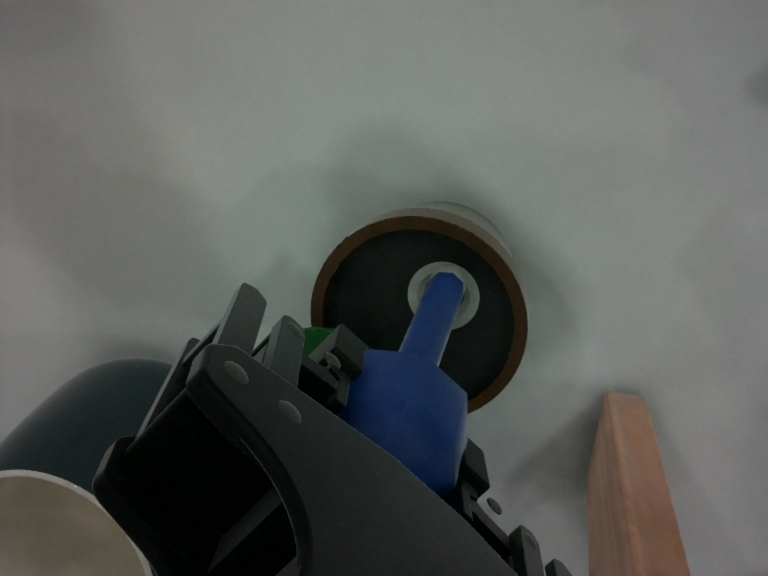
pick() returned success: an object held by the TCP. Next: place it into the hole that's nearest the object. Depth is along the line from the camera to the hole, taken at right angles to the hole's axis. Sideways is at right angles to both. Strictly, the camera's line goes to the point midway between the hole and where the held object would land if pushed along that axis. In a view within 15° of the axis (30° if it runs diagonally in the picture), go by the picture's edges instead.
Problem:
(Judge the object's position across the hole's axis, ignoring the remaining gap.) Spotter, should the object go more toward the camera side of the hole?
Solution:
No
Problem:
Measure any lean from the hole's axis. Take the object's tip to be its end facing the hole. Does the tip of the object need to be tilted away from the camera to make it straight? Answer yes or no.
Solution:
yes
